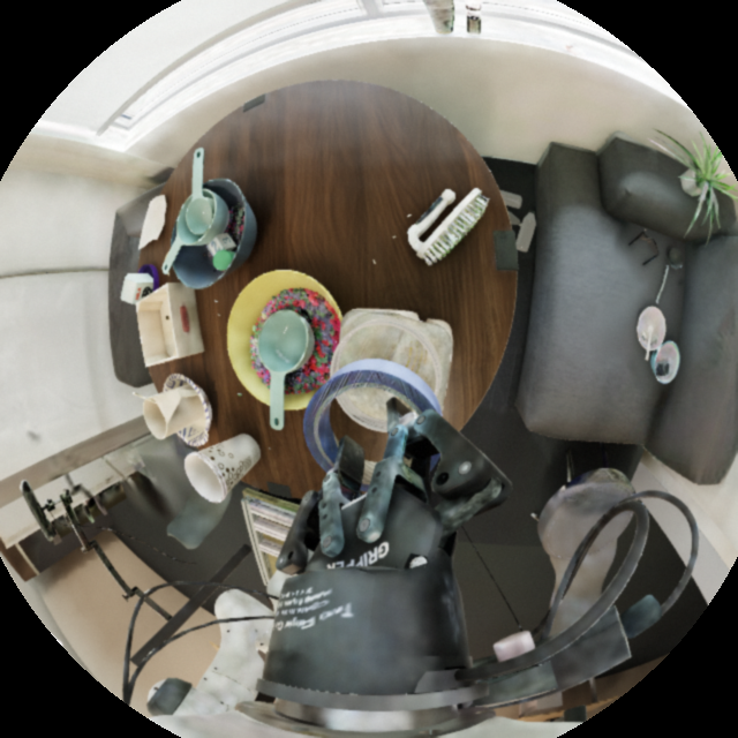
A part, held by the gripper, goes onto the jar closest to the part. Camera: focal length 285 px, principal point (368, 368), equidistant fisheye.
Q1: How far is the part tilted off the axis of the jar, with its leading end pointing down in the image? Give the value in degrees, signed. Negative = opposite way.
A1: -5.6
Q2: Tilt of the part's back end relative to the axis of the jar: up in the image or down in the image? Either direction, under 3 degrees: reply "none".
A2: down
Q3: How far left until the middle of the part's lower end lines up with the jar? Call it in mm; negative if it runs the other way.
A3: -0.5
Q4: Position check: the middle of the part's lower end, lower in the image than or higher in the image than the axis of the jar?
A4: lower
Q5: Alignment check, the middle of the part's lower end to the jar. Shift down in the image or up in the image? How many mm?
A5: 29.7 mm up
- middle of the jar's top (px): (381, 379)
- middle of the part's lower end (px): (376, 421)
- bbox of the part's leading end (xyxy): [315, 359, 442, 473]
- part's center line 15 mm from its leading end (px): (373, 431)
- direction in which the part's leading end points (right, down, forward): [0.19, -0.30, 0.94]
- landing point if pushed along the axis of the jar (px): (380, 415)
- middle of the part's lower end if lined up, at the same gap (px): (377, 383)
